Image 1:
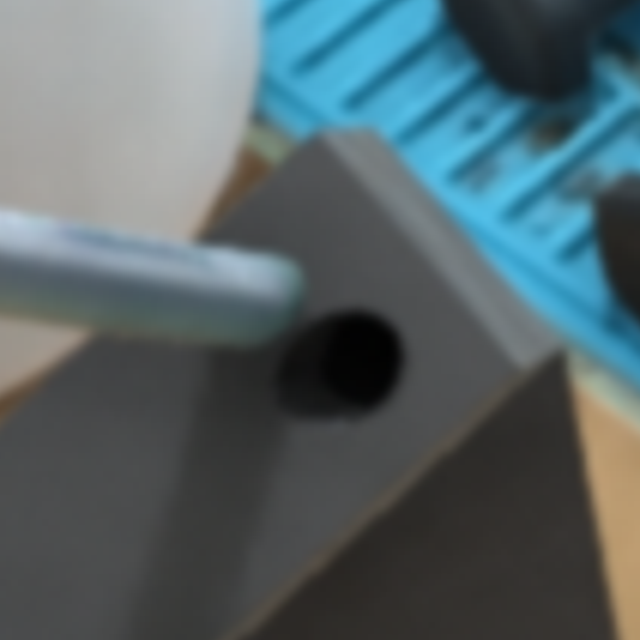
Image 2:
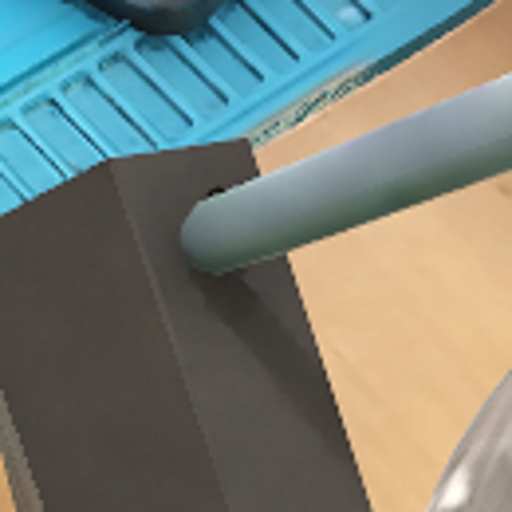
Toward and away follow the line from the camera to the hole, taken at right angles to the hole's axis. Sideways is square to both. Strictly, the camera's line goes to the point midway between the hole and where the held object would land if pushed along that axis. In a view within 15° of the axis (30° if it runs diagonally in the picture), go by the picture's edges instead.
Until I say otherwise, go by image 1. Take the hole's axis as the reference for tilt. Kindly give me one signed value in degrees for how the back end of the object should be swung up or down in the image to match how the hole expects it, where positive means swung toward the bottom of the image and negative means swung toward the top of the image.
+6°
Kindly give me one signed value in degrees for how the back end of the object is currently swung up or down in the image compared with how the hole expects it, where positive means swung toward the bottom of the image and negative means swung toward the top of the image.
-6°
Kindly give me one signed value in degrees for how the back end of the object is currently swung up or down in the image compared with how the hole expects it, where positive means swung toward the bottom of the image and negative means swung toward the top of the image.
-6°
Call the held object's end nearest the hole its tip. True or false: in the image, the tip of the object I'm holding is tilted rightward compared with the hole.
True
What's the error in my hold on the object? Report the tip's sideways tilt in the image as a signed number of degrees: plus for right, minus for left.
9°
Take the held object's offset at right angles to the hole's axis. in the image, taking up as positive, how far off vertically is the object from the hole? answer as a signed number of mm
+4 mm
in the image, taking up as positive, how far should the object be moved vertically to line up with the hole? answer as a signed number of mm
-4 mm
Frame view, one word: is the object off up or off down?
up
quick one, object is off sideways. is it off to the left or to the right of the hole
to the left
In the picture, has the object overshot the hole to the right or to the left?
It has overshot to the left.
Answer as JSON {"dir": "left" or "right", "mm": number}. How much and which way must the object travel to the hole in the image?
{"dir": "right", "mm": 4}
